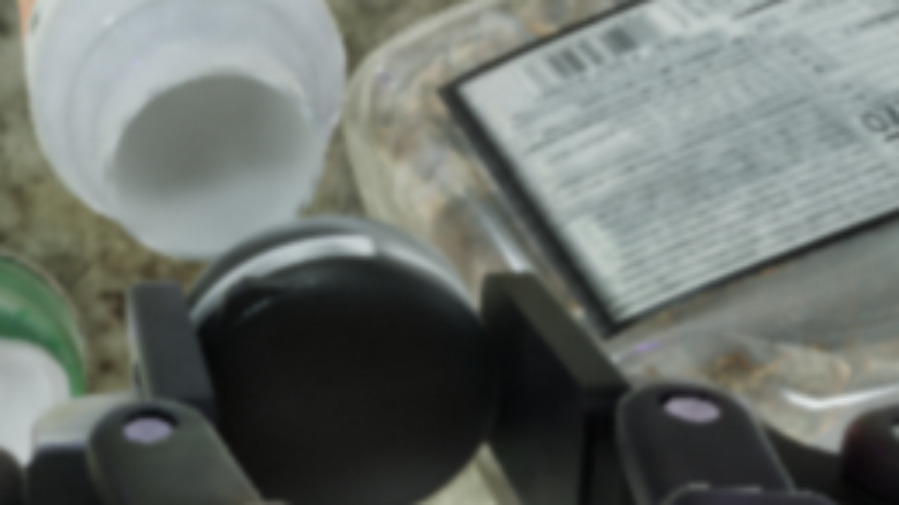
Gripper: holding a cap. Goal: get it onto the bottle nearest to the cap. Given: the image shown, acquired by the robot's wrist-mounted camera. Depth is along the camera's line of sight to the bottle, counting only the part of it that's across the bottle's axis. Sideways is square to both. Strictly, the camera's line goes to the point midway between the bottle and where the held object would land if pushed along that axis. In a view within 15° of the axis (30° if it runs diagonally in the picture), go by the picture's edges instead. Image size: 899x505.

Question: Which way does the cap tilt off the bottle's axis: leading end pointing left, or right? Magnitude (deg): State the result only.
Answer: Right, 4°

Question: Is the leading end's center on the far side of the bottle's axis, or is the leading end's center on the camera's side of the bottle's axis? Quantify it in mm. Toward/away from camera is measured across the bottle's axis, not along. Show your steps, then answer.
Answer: Leading end at x=321, y=345, bottle at x=213, y=168
Gap along the axis ≈ 24.1 mm
Pushed straight on, it lands at x=282, y=246
Its miss has a component of 96.9 px away from the camera
Scale that way ≈ 5.75 px/mm
Offset = 96.9 / 5.75 = 16.9 mm
Answer: Far side, 16.9 mm

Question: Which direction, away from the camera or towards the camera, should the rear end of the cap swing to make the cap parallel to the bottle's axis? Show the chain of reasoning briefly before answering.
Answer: Leading end at x=321, y=345
10 mm back along its center line: x=333, y=390
If it were straight, that would be at x=340, y=393
The difference has a component of 4.3 px towards the camera
At about 5.98 px/mm, that's 4.3 / 5.98 = 0.7 mm
Its rear end leans asin(0.7 / 10) = 4° that way, so its leading end points away from the camera
Answer: Away

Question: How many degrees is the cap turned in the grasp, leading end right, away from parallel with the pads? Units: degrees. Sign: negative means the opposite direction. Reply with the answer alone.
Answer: 1
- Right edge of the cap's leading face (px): x=470, y=299
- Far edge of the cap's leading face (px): x=360, y=456
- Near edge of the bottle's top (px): x=178, y=74
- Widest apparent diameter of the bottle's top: 223 px
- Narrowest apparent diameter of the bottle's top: 188 px
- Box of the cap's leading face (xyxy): [170, 213, 473, 462]
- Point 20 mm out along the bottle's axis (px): x=239, y=244
